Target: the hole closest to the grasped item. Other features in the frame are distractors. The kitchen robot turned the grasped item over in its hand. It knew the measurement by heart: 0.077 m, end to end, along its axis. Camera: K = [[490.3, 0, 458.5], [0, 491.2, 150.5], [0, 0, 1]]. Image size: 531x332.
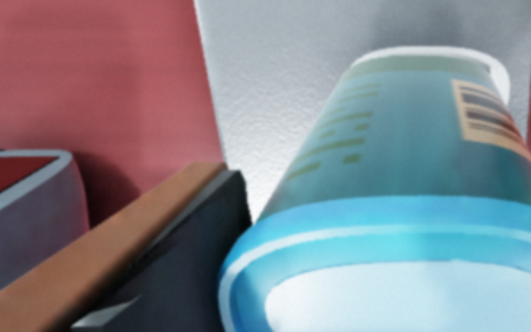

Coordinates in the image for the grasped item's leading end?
(417,97)

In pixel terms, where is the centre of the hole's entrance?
(428,91)

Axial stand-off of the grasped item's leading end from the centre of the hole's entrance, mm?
16.7 mm

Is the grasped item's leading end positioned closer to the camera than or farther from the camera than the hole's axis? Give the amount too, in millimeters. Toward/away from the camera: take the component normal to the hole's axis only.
Closer, 3.5 mm

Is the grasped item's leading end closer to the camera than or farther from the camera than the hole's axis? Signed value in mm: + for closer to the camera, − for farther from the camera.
3.5

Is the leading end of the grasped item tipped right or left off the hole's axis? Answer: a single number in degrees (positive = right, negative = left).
0

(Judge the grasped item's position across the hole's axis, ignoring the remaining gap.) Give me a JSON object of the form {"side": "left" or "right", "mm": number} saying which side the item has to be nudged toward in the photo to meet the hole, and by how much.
{"side": "right", "mm": 2.8}

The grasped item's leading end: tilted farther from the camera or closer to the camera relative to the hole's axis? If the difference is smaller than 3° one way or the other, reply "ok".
ok

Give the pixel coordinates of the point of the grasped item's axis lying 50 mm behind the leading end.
(414,190)
